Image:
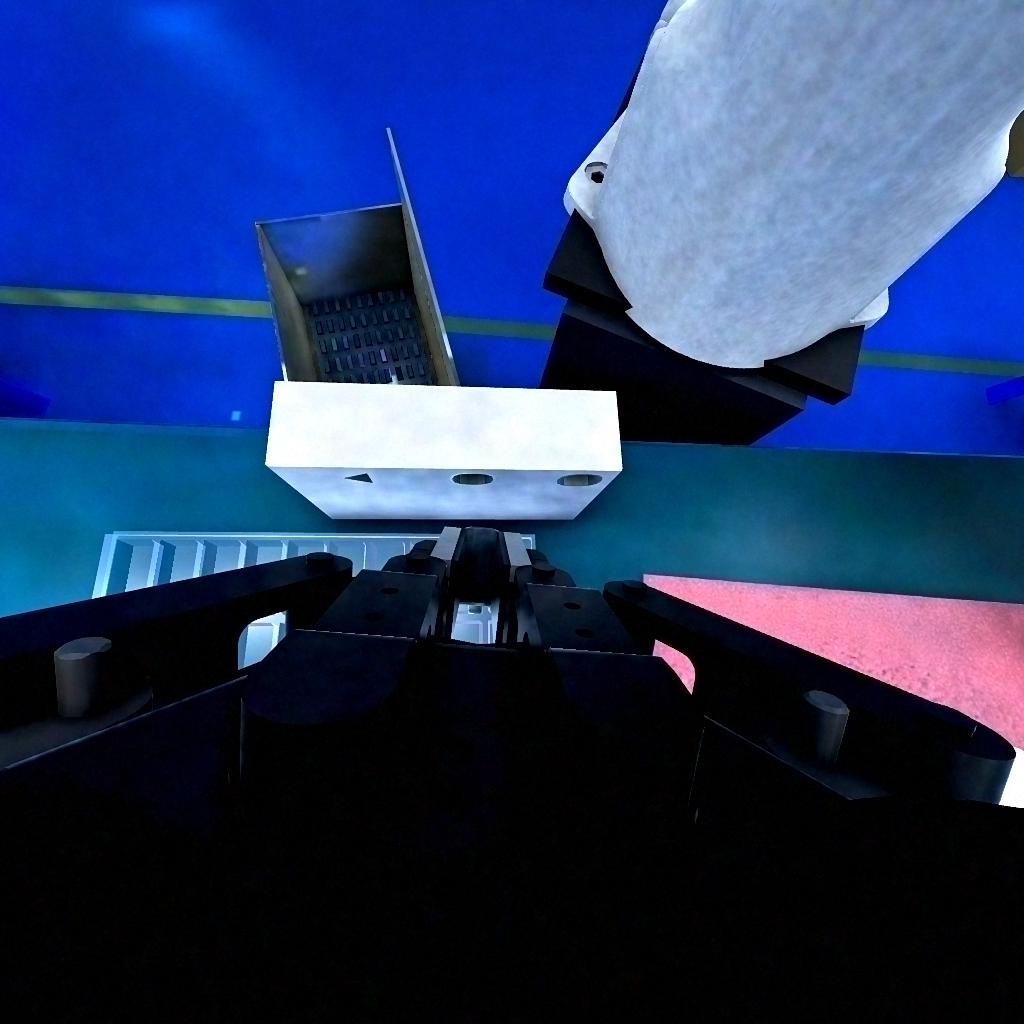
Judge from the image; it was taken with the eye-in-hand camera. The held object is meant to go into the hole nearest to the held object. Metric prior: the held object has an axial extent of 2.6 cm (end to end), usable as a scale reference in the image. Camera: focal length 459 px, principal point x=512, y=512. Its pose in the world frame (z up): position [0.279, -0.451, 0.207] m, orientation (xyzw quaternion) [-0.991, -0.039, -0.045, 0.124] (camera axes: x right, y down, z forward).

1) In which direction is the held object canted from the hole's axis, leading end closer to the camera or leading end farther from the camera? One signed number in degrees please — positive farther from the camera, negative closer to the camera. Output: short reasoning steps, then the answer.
If it were straight, the held object would be seen about 78° from end-on
It's seen about 77° from end-on
Its rear end leans 78 - 77 = 1° closer to the camera, so its leading end points farther from the camera
So: 1

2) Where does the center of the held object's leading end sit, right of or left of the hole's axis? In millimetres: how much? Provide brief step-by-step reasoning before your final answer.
Leading end at x=482, y=530, hole at x=472, y=479
Gap along the axis ≈ 17.7 mm
Pushed straight in, it lands at x=481, y=478
Its miss has a component of 8.8 px right
Scale that way ≈ 3.01 px/mm
Offset = 8.8 / 3.01 = 2.9 mm
So: 2.9 mm right

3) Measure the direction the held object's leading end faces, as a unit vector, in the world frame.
[0.01, 1.00, -0.02]

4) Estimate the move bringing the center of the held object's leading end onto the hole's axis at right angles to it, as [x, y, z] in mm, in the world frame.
[-2.9, -0.3, -1.6]

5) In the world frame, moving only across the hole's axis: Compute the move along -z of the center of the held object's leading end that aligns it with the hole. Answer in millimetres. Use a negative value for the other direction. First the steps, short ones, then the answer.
Move right ≈ -2.9 mm, along [1.00, 0.09, 0.03]
Move farther from the camera ≈ 1.5 mm, along [0.03, 0.00, -1.00]
z: -2.9 × 0.03 + 1.5 × -1.0 = -1.6 mm
So: 1.6

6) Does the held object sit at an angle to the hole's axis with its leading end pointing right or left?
Right
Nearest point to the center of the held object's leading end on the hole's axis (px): x=472, y=531
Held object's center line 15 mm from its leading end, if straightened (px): x=482, y=577
